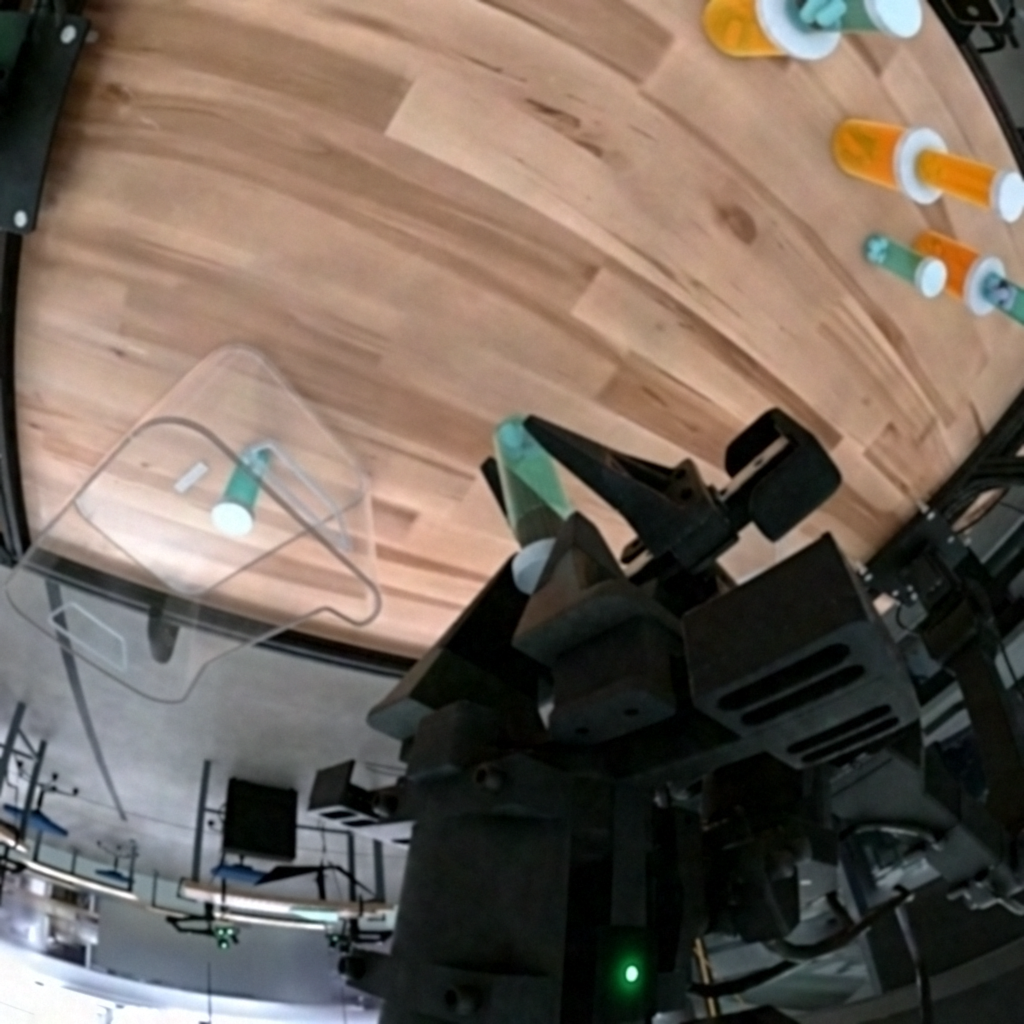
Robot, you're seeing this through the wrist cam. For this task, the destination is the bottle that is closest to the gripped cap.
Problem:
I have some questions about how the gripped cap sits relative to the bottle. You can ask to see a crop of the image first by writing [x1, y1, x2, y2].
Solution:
[430, 490, 590, 650]
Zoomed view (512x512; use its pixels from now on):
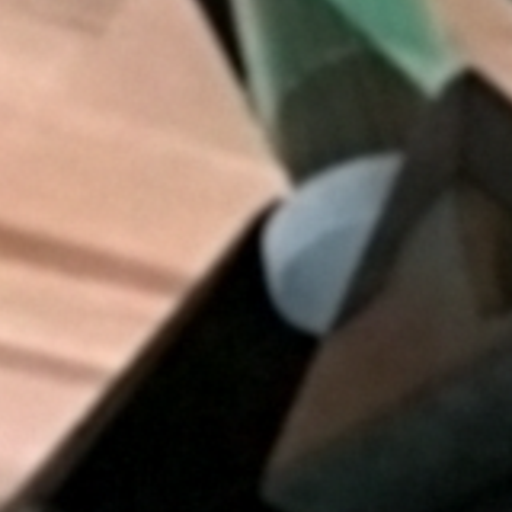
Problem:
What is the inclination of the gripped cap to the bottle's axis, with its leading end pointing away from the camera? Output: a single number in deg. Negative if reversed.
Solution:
-8
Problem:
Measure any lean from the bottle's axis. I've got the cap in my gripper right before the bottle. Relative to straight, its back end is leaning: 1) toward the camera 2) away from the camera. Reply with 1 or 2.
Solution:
2
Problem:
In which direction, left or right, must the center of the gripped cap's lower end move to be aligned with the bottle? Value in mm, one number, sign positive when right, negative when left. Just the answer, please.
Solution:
0.5
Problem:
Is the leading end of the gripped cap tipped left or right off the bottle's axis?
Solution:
Right
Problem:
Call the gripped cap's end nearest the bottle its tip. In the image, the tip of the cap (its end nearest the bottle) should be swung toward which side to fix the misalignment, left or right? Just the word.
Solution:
left
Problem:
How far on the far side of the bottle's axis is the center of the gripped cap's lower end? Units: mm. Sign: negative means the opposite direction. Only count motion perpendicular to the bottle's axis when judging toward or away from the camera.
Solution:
2.5
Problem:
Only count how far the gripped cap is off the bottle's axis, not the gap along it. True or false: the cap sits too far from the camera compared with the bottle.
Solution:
True
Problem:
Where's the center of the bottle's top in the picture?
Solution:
(364, 121)
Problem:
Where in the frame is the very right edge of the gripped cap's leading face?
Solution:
(509, 200)
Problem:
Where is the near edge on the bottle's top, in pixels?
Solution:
(344, 48)
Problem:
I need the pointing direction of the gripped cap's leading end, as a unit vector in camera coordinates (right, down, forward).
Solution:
[-0.11, -0.77, 0.63]
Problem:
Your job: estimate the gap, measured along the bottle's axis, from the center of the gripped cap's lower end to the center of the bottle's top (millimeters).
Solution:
13.5
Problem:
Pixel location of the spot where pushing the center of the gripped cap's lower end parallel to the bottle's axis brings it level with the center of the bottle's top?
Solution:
(364, 138)
